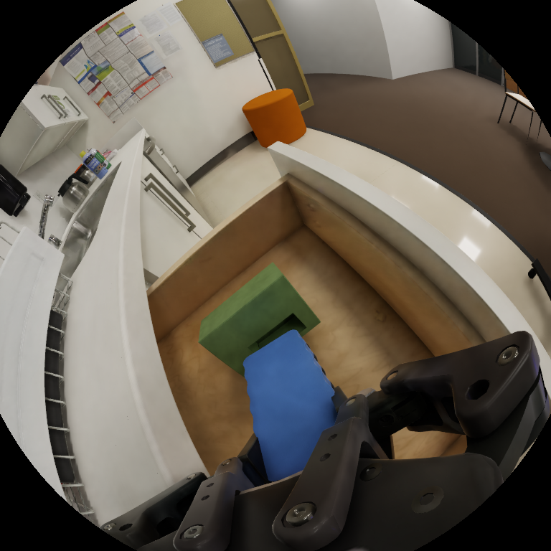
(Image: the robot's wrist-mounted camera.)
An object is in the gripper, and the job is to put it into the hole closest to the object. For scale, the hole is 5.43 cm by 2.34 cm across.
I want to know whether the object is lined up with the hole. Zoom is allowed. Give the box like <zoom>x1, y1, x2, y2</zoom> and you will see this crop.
<zoom>160, 311, 400, 551</zoom>
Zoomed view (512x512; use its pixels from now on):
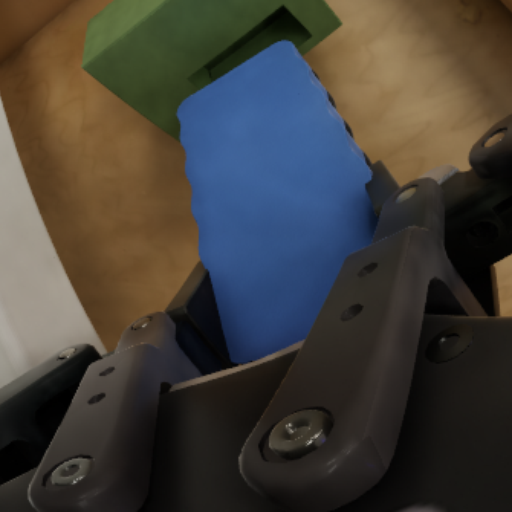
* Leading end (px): (245, 87)
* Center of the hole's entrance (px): (250, 57)
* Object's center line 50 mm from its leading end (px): (279, 181)
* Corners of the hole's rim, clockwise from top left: (186, 78), (284, 3), (312, 35), (219, 106)
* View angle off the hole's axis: 38 deg
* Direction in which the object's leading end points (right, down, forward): [-0.21, -0.29, 0.93]
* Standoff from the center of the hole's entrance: 22 mm
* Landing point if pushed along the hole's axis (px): (233, 55)
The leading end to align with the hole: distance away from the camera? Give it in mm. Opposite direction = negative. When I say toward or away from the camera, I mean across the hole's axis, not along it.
5
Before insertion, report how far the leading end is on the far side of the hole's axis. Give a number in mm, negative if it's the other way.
-5
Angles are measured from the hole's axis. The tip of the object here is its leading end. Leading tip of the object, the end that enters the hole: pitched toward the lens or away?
Away
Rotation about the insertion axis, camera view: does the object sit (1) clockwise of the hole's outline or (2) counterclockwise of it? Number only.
1
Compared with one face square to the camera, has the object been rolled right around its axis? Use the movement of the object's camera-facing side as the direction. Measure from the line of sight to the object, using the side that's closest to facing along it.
No
